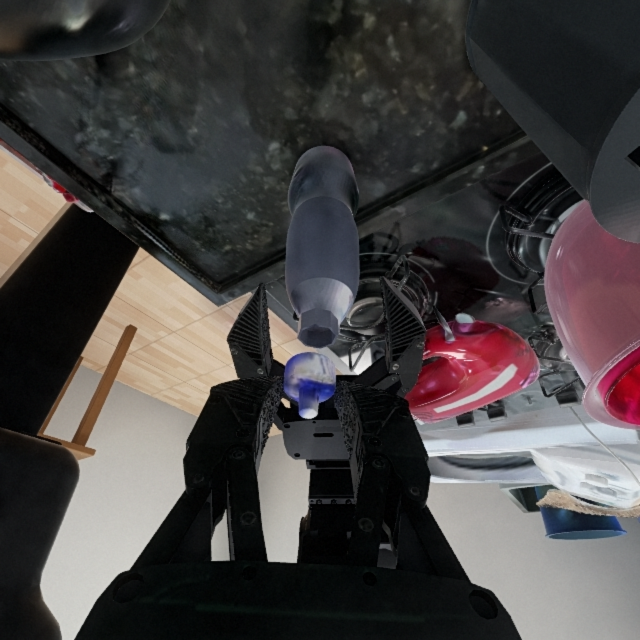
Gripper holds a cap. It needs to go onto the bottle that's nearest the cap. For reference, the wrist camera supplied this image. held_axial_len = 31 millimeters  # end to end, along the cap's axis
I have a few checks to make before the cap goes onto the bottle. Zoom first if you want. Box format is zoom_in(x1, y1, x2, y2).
zoom_in(250, 320, 390, 460)
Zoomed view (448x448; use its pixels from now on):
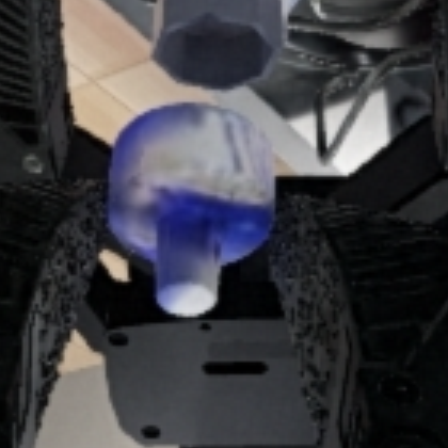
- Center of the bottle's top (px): (216, 54)
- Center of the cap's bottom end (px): (193, 155)
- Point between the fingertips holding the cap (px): (191, 179)
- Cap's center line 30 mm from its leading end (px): (186, 295)
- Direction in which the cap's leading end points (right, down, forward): [0.02, -0.66, 0.75]
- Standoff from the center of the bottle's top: 15.0 mm
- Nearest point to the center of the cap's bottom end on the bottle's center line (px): (214, 122)
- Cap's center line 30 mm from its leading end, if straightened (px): (187, 309)
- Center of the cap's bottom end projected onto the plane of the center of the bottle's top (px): (195, 88)
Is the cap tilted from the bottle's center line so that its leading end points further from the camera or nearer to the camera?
Further
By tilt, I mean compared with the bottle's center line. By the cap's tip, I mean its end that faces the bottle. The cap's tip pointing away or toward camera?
away
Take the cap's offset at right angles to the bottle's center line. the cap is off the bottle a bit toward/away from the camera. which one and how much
away, 11.5 mm
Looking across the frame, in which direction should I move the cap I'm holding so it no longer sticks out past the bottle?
To the right.
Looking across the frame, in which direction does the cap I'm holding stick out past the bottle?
To the left.
